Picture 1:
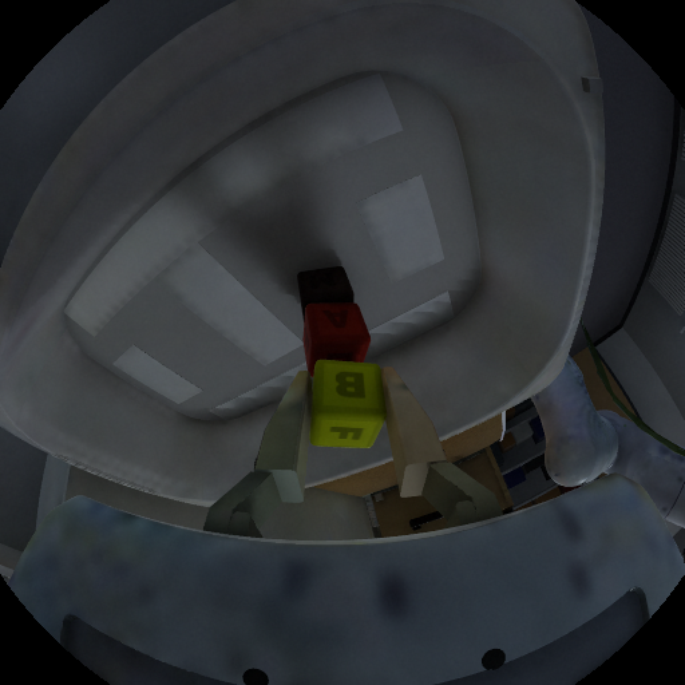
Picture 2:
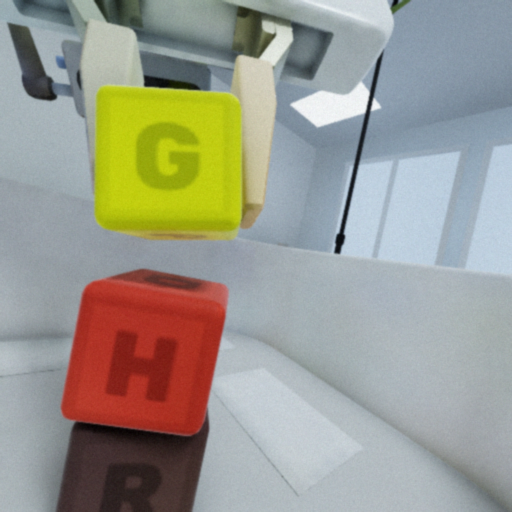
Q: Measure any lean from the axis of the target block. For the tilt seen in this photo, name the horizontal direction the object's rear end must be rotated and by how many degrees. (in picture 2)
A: Right, 11°
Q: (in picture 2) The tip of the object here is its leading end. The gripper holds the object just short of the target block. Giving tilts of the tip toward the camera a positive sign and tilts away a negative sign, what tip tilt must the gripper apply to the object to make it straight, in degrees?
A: -6°
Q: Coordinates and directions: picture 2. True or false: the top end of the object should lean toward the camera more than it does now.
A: True
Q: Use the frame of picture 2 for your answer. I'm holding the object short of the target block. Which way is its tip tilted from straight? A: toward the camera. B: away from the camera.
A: A
